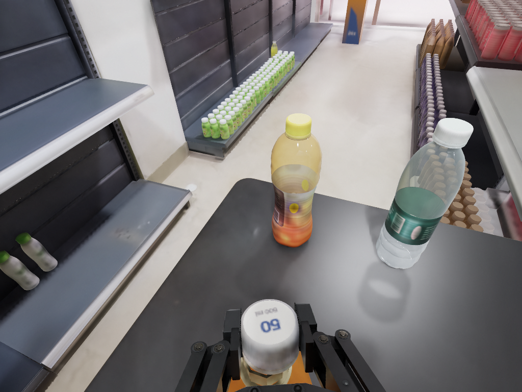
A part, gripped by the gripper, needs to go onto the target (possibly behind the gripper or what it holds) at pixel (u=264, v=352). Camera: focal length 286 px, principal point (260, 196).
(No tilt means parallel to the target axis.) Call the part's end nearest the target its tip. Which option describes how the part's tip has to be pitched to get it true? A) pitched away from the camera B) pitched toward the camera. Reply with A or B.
A
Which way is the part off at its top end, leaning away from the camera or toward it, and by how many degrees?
Away from the camera, 15.2°
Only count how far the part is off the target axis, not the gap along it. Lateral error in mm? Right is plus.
3.6 mm
